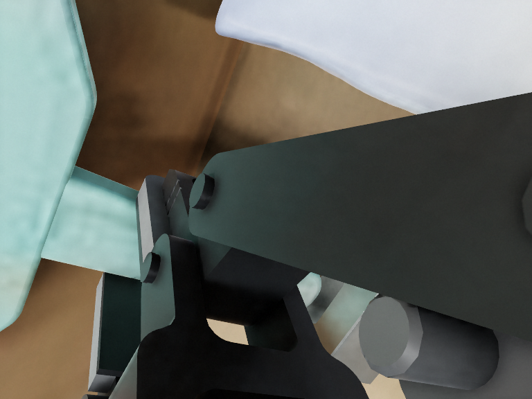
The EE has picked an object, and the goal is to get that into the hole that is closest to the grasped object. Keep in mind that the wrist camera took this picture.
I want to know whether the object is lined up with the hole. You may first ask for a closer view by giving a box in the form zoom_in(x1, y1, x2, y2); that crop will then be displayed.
zoom_in(250, 250, 380, 380)
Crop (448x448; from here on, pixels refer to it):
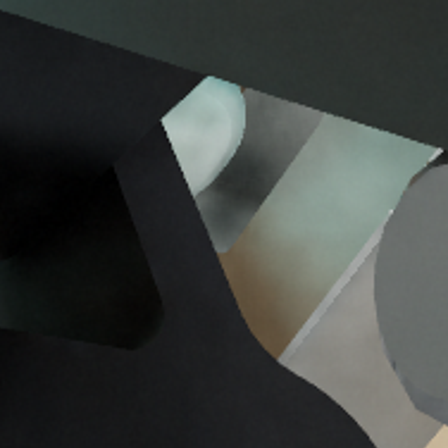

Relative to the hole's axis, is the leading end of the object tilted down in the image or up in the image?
down

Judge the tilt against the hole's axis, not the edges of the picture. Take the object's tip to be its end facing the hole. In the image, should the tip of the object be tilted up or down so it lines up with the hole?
up

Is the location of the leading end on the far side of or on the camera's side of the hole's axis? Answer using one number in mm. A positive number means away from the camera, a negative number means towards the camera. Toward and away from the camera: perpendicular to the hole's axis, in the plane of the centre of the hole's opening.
2.2

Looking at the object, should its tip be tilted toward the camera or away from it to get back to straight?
toward

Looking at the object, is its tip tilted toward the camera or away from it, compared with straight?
away
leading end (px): [217, 137]
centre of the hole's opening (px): [254, 144]
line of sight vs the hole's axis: 55 degrees
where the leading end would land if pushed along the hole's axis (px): [240, 143]
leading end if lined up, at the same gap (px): [230, 138]
